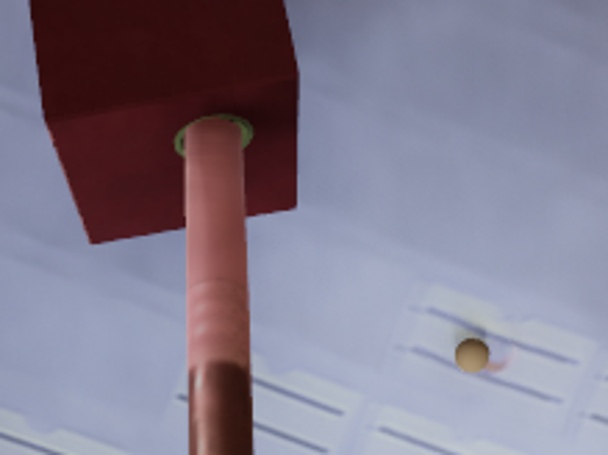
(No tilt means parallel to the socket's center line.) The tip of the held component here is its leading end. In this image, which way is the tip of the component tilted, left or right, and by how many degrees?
Right, 8 degrees

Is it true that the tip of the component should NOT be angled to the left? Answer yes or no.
no

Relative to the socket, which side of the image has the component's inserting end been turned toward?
Right

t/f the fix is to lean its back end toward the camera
false

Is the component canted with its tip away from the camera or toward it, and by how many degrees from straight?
Tip away from the camera, 2°

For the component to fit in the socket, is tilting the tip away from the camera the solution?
No

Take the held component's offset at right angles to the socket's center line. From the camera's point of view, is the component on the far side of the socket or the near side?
The near side

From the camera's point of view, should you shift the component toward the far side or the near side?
The far side
